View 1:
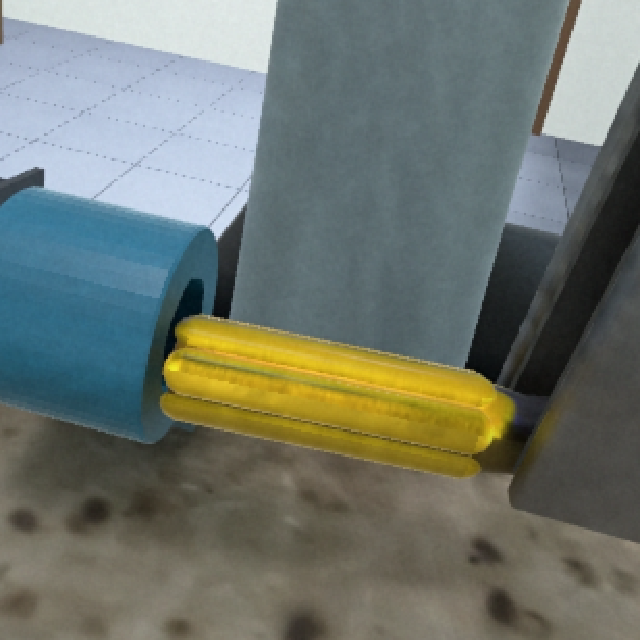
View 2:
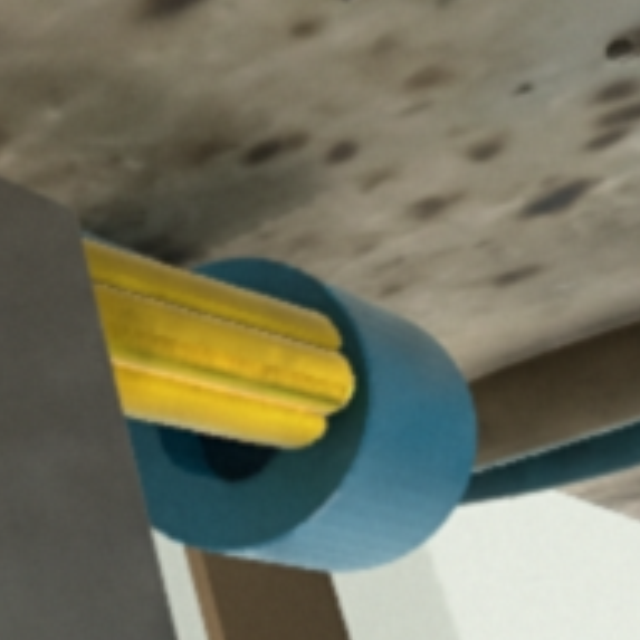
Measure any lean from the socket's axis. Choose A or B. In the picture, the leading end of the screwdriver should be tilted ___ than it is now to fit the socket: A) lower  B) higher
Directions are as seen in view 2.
A
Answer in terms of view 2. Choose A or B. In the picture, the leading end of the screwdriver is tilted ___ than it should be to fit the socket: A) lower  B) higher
B
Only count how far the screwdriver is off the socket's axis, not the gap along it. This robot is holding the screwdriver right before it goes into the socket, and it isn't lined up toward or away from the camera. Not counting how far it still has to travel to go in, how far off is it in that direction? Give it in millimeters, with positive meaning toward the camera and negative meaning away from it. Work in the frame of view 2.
+9.1 mm
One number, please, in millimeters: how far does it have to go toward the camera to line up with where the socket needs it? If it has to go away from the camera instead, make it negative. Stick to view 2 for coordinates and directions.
-9.1 mm
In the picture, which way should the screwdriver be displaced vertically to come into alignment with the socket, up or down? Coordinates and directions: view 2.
Down
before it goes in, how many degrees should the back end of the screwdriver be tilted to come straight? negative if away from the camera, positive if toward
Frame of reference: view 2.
+6.1°
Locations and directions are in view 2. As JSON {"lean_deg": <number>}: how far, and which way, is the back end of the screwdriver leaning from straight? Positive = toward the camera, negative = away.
{"lean_deg": -6.1}
